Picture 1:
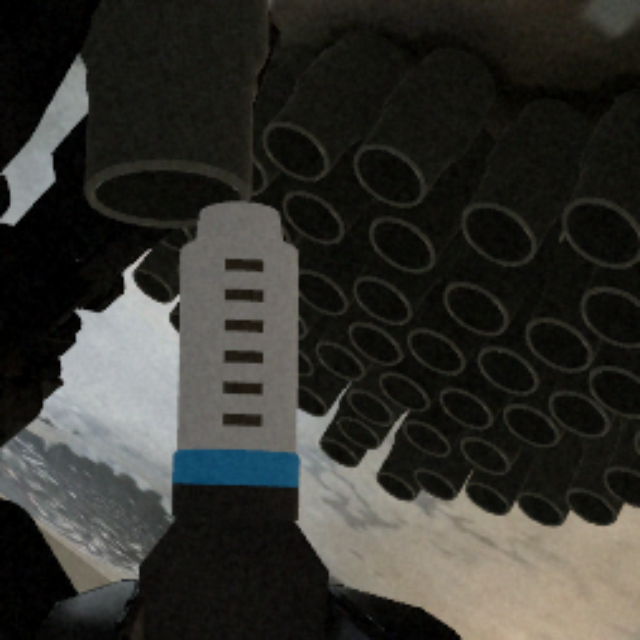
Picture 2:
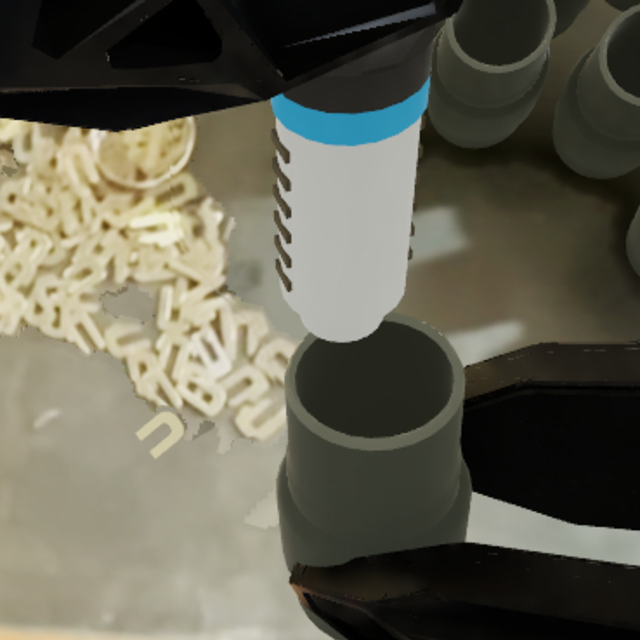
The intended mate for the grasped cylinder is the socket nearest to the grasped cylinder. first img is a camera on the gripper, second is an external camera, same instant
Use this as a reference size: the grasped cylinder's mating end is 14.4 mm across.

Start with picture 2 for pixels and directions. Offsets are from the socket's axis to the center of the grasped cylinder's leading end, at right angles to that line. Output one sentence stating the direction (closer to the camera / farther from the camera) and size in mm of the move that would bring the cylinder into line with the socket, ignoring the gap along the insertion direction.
Move it 8.4 mm closer to the camera.
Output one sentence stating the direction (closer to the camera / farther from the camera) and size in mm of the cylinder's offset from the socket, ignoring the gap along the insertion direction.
The cylinder is 8.4 mm farther from the camera.
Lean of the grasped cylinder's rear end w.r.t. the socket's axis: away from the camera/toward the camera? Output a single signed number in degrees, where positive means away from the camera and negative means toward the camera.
+2
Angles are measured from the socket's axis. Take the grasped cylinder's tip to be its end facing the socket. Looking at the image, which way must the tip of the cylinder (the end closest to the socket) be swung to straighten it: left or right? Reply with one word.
right
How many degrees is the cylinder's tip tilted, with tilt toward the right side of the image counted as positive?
-3°
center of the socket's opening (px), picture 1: [167, 200]
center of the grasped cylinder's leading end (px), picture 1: [239, 214]
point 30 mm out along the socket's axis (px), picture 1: [160, 433]
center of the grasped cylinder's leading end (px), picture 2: [341, 312]
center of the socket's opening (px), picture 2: [373, 373]
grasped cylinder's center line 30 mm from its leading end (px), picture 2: [348, 101]
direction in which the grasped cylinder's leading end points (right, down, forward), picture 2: [0.12, 0.63, 0.77]
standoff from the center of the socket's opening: 1.8 mm
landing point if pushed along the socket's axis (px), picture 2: [341, 322]
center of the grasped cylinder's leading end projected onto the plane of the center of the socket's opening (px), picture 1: [239, 201]
